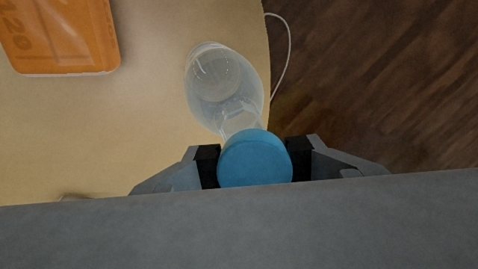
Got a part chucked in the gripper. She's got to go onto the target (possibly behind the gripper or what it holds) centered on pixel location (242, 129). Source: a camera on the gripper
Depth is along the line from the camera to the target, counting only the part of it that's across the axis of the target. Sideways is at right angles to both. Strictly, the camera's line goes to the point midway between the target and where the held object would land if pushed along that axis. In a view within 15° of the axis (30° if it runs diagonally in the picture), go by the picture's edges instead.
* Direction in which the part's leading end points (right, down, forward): [0.04, -0.31, 0.95]
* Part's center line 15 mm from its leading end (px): (254, 174)
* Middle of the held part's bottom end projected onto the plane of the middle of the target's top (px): (242, 137)
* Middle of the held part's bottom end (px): (253, 159)

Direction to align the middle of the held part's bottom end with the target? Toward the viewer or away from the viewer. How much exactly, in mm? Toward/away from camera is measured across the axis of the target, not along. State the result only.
Toward, 4.5 mm

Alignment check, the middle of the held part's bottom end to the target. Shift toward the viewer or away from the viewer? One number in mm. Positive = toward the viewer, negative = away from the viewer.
4.5
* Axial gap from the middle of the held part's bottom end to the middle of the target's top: 23.7 mm

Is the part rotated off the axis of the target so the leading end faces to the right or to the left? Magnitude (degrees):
Right, 9 deg

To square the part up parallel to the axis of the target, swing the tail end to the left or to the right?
Right

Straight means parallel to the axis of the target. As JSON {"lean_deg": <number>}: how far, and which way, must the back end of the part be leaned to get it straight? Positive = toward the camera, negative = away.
{"lean_deg": -13}
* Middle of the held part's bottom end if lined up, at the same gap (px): (253, 150)
